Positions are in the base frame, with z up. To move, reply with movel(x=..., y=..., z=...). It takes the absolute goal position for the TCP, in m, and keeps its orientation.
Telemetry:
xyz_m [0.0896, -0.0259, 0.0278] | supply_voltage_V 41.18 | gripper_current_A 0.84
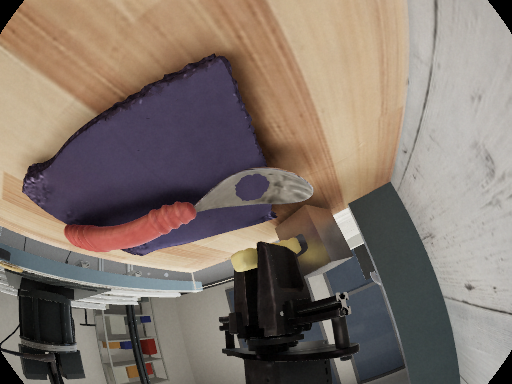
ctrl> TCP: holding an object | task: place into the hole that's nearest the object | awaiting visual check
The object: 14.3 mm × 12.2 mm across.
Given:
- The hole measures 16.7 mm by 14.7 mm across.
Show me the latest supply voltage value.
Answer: 41.18 V

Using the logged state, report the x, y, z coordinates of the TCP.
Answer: [0.0896, -0.0259, 0.0278]
